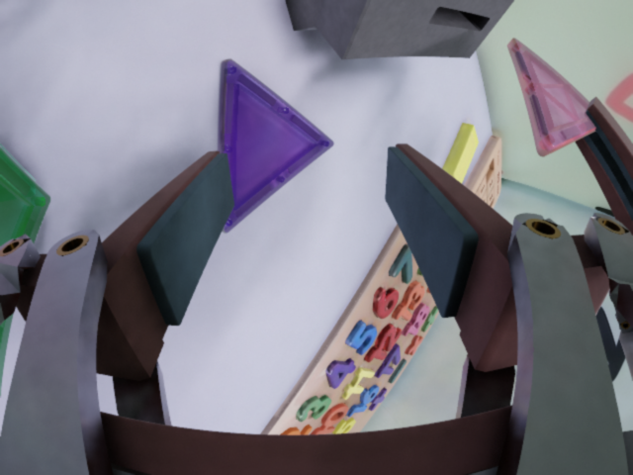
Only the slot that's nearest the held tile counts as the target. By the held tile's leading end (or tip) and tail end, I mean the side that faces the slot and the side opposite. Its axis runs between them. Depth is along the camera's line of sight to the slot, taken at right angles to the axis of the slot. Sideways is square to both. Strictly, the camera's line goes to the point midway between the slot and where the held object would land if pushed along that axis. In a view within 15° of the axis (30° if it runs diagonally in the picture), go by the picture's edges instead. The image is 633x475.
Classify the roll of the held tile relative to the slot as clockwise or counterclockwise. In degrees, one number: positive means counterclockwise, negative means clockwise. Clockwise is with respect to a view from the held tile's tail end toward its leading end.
-1

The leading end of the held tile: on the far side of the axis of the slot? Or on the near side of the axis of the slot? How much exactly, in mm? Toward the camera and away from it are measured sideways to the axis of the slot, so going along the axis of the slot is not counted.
Far side, 15 mm

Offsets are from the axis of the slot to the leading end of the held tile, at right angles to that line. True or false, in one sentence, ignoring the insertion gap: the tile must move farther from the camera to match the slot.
False, it must not move farther from the camera.

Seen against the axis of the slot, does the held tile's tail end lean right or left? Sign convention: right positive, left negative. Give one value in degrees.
1

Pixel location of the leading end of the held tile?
x=510, y=41

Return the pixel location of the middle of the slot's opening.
x=462, y=19

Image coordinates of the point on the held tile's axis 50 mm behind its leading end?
x=581, y=129

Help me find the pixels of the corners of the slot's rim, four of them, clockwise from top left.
x=438, y=6, x=490, y=18, x=480, y=31, x=428, y=23

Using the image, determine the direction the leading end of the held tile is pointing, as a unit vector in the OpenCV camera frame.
[-0.45, -0.87, 0.22]

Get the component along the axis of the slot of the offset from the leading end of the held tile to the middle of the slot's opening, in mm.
17 mm

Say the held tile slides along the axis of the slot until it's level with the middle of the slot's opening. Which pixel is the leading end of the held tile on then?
x=486, y=17

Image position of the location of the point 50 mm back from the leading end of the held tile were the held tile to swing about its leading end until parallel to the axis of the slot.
x=580, y=130
